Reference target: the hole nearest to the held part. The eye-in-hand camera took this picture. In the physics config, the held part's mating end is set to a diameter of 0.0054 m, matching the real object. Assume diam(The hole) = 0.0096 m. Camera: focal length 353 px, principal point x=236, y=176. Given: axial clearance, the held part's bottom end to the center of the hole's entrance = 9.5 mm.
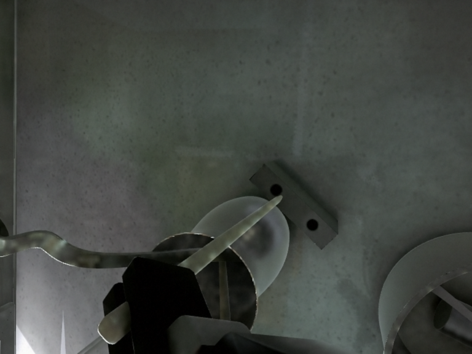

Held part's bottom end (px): x=281, y=196
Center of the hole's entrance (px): x=276, y=190
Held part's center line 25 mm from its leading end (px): x=275, y=201
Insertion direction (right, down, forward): [0.27, -0.10, 0.96]
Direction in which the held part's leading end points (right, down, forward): [0.30, -0.09, 0.95]
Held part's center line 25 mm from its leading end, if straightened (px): x=276, y=201
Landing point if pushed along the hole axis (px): x=282, y=195
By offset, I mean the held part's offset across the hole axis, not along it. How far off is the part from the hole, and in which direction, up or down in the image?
4.3 mm down
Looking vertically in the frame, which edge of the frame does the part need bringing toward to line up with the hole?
The top edge
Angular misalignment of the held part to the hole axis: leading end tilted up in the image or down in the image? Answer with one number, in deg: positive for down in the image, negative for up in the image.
+1
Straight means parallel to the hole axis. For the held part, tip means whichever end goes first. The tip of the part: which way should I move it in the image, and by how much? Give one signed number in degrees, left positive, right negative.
2°
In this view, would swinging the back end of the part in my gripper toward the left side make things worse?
Yes
